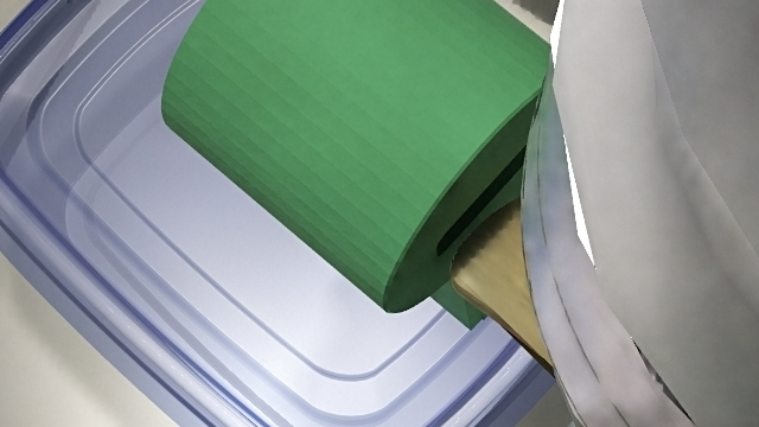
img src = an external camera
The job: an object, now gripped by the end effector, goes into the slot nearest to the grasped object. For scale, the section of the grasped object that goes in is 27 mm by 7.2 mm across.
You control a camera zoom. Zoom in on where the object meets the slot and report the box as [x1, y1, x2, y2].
[260, 90, 560, 390]
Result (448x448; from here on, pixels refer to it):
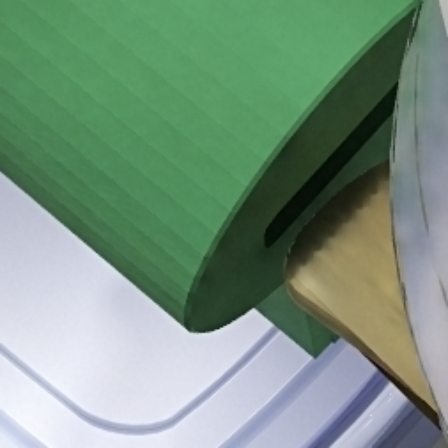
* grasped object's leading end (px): (336, 198)
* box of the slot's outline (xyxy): [263, 58, 418, 253]
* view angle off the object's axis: 70°
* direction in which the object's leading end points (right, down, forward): [-0.64, -0.66, 0.38]
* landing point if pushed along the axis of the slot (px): (323, 188)
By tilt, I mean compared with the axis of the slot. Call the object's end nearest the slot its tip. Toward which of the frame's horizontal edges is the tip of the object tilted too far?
Toward the top edge
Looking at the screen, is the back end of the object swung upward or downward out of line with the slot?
downward
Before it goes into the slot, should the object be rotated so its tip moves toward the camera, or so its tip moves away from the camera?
It should be rotated so its tip moves toward the camera.
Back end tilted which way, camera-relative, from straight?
Toward the camera.
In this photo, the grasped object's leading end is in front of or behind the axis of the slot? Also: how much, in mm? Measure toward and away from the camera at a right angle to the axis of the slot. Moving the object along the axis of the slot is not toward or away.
behind, 3.9 mm
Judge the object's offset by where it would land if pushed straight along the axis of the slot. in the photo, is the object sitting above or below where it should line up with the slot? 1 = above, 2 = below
2
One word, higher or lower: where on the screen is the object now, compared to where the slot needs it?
lower
